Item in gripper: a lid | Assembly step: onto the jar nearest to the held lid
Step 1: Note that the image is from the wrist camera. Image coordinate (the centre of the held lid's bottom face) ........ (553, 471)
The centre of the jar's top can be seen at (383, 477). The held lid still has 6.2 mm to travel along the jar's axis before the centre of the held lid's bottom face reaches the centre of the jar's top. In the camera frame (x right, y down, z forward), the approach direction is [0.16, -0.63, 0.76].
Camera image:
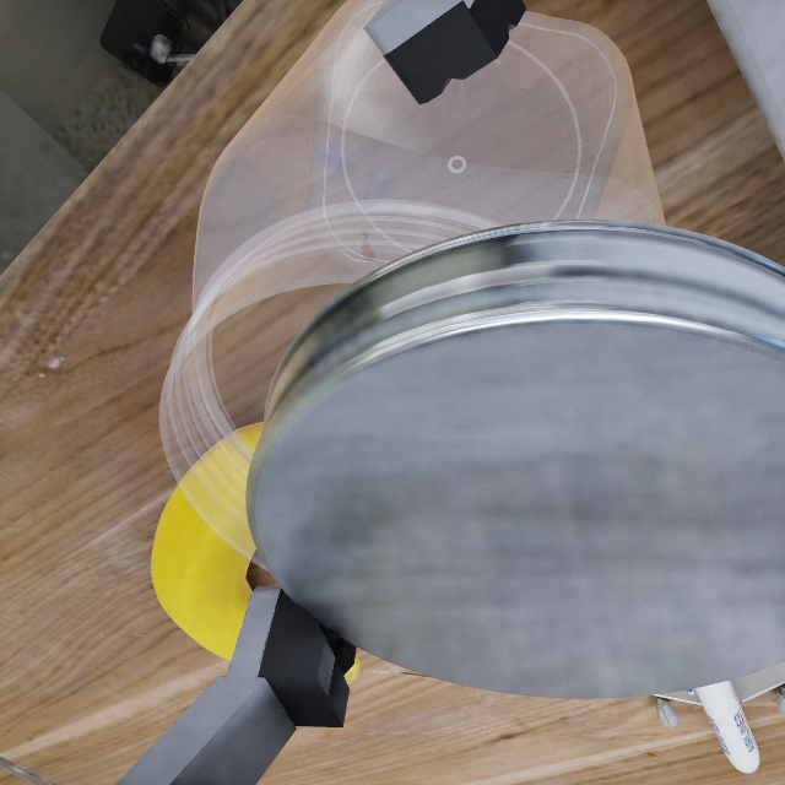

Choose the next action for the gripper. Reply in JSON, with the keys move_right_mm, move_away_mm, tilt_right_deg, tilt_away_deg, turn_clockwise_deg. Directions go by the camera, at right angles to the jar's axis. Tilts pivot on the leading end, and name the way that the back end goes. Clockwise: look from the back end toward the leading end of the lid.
{"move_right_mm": -25.5, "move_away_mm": 12.5, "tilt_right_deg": -3, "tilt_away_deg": -5, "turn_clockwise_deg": 0}

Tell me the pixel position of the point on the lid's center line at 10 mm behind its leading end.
(556, 529)

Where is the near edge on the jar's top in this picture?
(389, 274)

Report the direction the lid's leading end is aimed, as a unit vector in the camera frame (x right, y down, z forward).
[0.12, -0.70, 0.71]

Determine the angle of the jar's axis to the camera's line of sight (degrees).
47.1

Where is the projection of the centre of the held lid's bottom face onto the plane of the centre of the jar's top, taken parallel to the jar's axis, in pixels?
(553, 442)
